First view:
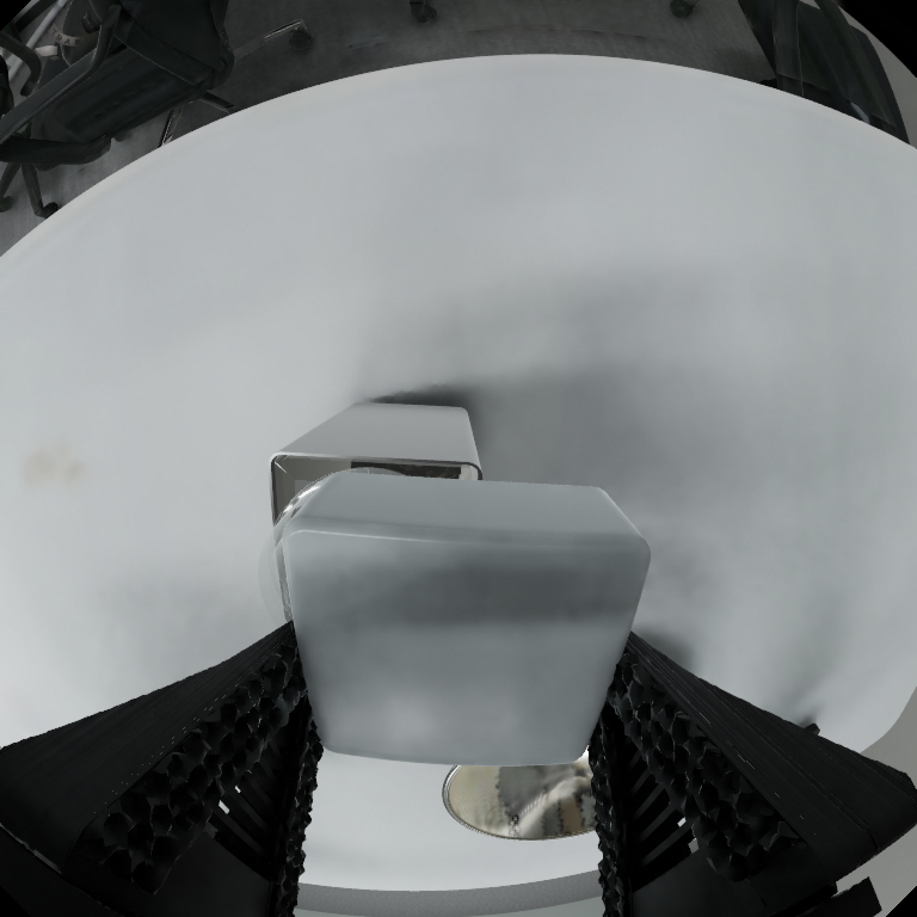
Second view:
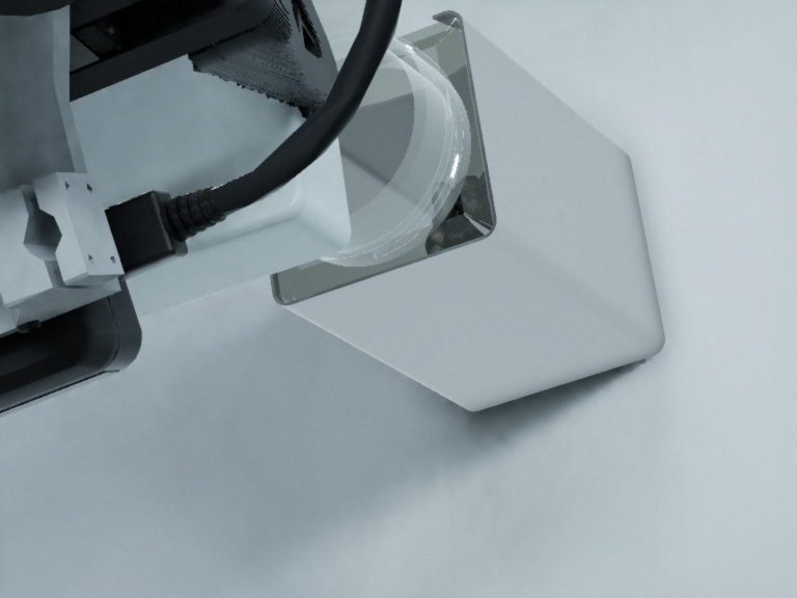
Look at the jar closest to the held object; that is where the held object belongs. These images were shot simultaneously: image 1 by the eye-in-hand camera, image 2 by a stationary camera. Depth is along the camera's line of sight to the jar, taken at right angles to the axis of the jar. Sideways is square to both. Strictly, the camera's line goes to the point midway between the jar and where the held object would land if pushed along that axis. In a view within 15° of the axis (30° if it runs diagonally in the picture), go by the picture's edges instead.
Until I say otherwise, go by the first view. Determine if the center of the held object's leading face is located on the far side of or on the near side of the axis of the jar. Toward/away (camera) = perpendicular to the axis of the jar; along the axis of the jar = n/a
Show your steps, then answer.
The first view: leading end at x=460, y=603, jar at x=357, y=597
The second view: leading end at x=222, y=168, jar at x=324, y=128
Let g be the gap along the axis, d the offset away from the first view's camera, and s the offset to the right in the first view
s ≈ 23.7 mm
In the first view it looks -5.8 mm out along the axis: 0.58 g + 0.8 d - 0.16 s = -5.8
In the second view it looks 20.6 mm across the axis (down is positive): -0.75 d + 0.66 s = 20.6
Solving: g = 5.7 mm, d = -6.6 mm
Final answer: near side
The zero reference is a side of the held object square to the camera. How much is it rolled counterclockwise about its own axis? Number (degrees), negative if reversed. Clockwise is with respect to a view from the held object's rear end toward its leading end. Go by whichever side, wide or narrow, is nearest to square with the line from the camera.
-3
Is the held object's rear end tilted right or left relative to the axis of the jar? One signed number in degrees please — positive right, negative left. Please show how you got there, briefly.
Leading end at x=460, y=603
20 mm back along its center line: x=459, y=664
If it were straight, that would be at x=462, y=662
The difference has a component of 2.7 px left
At about 5.35 px/mm, that's 2.7 / 5.35 = 0.5 mm
Its rear end leans asin(0.5 / 20) = 1° that way, so its leading end points right
Final answer: -1
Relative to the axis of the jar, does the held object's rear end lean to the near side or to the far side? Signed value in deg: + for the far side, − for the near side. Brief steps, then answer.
If it were straight, the held object would be seen about 34° from end-on
It's seen about 35° from end-on
Its rear end leans 35 - 34 = 1° to the far side, so its leading end points to the near side
Final answer: 1
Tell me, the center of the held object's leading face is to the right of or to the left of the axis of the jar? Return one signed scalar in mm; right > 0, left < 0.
23.7
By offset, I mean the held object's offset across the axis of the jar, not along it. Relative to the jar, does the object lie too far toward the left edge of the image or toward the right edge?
It lies too far toward the right edge.
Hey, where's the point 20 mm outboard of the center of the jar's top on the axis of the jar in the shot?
x=340, y=649
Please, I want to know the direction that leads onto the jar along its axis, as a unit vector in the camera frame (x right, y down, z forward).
[-0.02, -0.26, 0.97]
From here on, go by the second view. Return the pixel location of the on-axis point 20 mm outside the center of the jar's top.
x=280, y=98
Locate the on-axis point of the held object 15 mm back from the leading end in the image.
x=189, y=145
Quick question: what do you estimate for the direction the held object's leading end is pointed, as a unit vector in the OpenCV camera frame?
[0.44, 0.31, 0.85]
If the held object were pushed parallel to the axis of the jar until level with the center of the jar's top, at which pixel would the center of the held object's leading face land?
x=234, y=175
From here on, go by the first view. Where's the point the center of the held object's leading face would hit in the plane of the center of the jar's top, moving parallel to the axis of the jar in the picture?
x=459, y=591
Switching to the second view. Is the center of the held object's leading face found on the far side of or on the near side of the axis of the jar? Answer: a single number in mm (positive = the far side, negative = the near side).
14.0
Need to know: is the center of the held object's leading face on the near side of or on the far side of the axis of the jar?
far side
